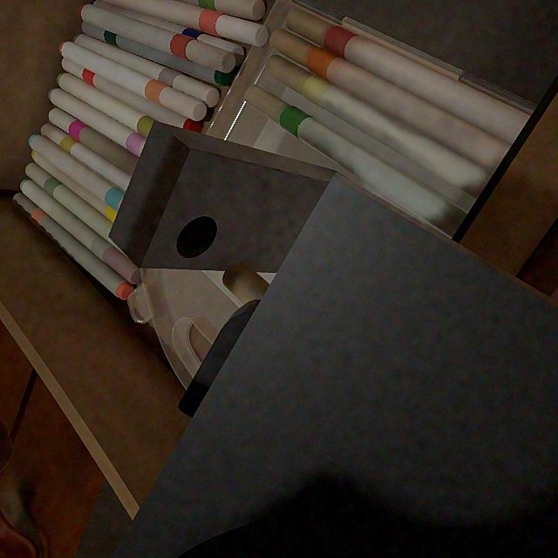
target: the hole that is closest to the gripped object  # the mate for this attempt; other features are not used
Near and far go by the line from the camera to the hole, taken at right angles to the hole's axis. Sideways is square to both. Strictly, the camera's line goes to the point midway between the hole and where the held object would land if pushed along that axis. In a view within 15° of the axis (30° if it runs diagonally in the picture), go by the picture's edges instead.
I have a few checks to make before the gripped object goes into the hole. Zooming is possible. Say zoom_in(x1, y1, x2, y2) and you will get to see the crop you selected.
zoom_in(150, 190, 270, 310)
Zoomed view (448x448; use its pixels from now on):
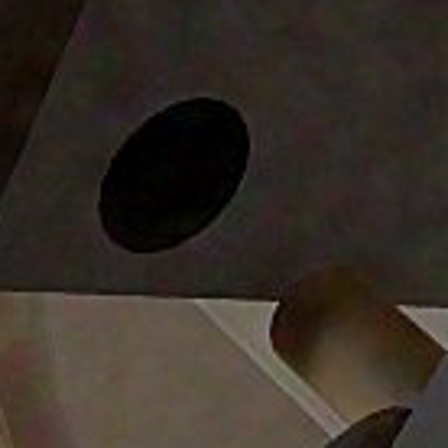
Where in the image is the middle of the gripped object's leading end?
(311, 309)
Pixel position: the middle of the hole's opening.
(175, 176)
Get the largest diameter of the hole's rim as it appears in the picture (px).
181 px
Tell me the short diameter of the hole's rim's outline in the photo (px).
119 px
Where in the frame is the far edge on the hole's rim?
(218, 215)
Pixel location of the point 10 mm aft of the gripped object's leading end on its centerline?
(383, 374)
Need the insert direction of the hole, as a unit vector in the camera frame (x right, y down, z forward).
[-0.64, -0.55, 0.54]
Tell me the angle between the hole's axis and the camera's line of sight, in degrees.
49 degrees
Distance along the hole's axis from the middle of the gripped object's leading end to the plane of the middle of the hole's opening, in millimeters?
13 mm
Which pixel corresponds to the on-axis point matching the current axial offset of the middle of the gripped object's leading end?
(264, 256)
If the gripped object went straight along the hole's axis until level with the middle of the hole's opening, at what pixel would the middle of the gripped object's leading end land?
(225, 231)
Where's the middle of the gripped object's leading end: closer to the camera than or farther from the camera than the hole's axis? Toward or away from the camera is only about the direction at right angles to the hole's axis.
farther
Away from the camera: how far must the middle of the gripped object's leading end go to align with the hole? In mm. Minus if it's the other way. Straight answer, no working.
-10
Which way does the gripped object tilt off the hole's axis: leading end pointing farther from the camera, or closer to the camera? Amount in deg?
farther, 2 degrees
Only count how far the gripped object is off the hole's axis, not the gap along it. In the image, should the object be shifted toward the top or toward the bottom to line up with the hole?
Toward the top
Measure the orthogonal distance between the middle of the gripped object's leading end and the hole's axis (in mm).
10 mm
